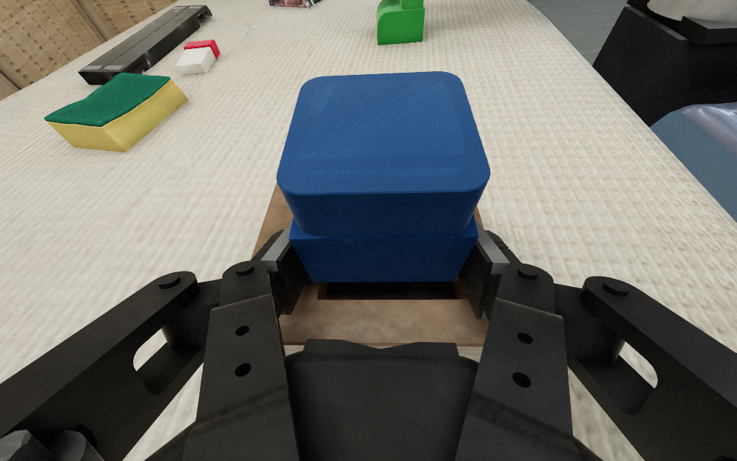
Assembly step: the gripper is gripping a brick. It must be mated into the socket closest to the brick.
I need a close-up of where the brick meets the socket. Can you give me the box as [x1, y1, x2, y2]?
[220, 90, 520, 390]
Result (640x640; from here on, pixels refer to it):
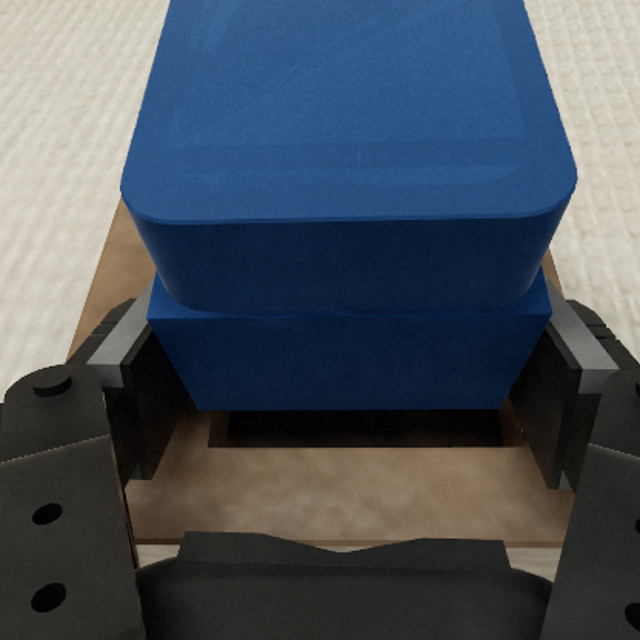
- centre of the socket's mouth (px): (360, 318)
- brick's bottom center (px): (346, 285)
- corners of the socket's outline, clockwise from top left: (239, 225), (478, 218), (526, 447), (207, 448)
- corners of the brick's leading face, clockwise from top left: (227, 190), (464, 185), (501, 409), (198, 410)
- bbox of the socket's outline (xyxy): [207, 218, 526, 448]
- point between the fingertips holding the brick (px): (347, 319)
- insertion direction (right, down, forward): [0.06, 0.61, 0.79]
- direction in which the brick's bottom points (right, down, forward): [0.05, 0.54, 0.84]
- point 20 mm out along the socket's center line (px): (359, 262)
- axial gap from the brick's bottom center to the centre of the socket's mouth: 3.7 mm
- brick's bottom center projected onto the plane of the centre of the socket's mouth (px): (346, 294)
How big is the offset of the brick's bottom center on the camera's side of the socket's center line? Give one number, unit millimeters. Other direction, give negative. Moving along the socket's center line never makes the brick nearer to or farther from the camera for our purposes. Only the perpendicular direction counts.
-7.2
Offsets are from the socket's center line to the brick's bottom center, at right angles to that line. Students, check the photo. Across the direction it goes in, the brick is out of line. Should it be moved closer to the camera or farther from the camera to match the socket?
Closer
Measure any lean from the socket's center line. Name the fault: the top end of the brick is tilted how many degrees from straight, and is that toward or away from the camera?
4 degrees toward the camera
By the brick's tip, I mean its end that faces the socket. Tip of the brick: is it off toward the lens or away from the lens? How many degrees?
Away from the lens, 4°
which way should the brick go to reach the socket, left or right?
right
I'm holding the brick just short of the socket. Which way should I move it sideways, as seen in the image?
Right.
